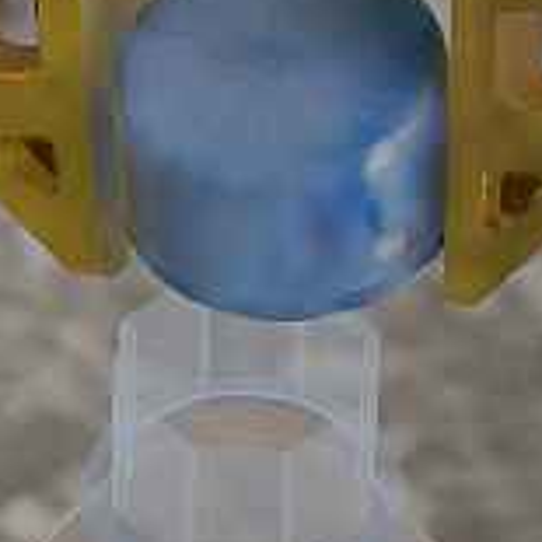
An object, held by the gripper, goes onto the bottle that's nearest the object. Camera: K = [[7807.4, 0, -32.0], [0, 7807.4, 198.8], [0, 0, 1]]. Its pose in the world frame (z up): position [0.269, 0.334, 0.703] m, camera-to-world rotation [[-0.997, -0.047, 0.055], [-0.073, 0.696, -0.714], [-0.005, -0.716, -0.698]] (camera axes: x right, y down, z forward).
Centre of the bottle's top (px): [247, 363]
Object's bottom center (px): [294, 197]
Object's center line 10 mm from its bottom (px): [285, 124]
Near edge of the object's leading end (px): [292, 326]
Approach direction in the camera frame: [0.00, 0.72, 0.70]
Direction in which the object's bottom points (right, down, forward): [0.11, 0.68, 0.73]
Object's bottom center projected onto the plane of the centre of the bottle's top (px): [288, 374]
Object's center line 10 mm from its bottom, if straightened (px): [297, 120]
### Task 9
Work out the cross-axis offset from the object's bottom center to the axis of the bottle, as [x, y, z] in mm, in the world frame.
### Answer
[4.0, -1.2, 0.0]
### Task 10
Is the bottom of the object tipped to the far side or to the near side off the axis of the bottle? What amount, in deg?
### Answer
Far side, 3 degrees
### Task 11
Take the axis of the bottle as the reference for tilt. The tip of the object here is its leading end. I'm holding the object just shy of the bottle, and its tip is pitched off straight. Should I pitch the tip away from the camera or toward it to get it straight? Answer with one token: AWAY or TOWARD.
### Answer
TOWARD
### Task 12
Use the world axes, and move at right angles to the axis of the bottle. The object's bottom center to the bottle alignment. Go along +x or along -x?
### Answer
+x
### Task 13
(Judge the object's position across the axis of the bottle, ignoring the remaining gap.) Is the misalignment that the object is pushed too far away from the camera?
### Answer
No
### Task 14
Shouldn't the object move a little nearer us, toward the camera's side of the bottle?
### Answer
No
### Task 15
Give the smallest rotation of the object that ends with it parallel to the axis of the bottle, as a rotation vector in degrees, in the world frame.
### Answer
[3, -6, 0]
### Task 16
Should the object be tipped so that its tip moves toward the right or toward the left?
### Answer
Its tip should move toward the left.
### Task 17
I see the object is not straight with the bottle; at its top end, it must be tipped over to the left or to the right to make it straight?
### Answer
It must be tipped to the right.
